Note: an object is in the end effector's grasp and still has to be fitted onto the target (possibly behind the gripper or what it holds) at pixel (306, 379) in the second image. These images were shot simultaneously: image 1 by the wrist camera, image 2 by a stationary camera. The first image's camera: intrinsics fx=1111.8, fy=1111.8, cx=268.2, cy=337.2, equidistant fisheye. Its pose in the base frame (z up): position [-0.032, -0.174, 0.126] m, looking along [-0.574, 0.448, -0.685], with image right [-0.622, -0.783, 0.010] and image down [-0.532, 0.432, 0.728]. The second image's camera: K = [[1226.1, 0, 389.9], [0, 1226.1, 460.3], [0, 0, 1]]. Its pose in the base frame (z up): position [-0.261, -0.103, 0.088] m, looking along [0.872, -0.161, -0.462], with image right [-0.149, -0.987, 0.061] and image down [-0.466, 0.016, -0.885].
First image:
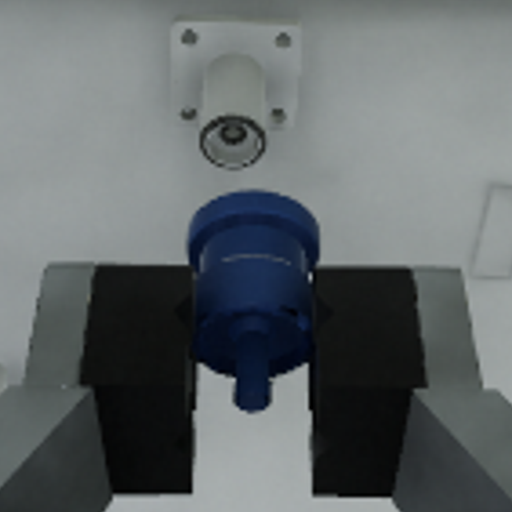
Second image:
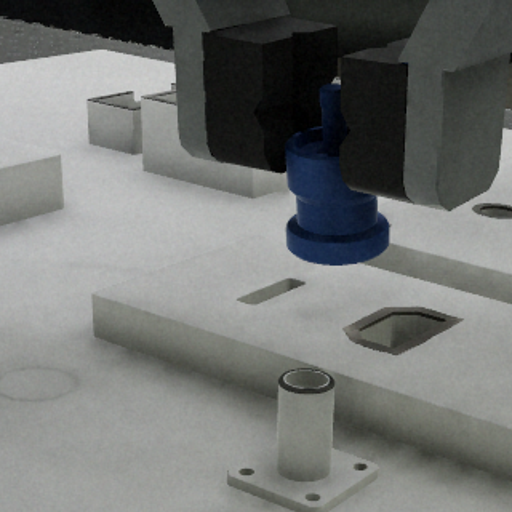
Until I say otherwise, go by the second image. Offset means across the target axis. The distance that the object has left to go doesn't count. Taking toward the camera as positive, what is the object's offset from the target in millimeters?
-1 mm

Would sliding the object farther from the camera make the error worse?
Yes

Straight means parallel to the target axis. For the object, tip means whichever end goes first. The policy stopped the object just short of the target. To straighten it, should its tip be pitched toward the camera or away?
Its tip should be pitched toward the camera.

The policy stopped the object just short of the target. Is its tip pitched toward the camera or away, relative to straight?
Its tip is pitched away from the camera.

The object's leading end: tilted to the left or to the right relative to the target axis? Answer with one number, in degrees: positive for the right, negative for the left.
+4
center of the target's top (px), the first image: [232, 144]
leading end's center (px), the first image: [253, 233]
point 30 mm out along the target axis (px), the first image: [229, 316]
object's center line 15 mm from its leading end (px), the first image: [252, 344]
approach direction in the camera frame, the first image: [-0.01, -0.73, 0.69]
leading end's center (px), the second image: [338, 245]
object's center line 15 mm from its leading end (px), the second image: [334, 141]
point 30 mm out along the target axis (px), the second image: [313, 177]
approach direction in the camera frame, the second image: [-0.06, 0.88, 0.46]
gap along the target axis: 20 mm
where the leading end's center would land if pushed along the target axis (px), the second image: [332, 376]
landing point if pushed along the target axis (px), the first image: [253, 124]
